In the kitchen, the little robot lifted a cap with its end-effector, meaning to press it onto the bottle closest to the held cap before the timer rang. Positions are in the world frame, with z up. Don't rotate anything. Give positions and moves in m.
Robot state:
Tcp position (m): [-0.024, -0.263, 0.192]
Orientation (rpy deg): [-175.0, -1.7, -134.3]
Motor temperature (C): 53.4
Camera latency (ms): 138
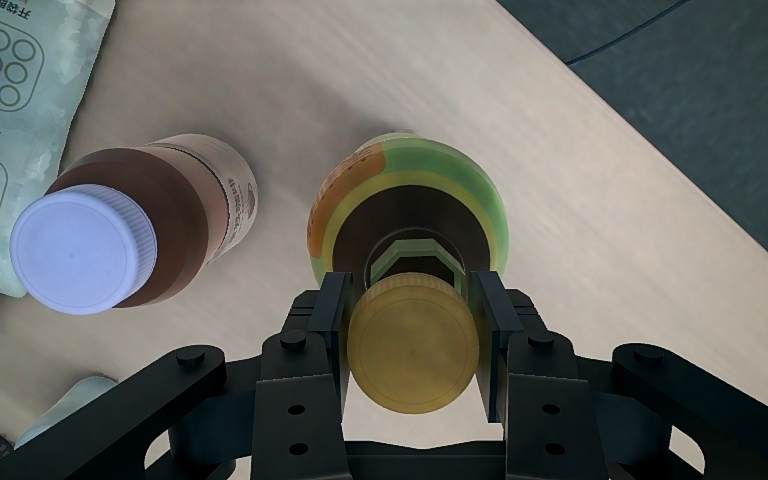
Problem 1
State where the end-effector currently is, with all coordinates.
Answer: [-0.024, -0.263, 0.192]
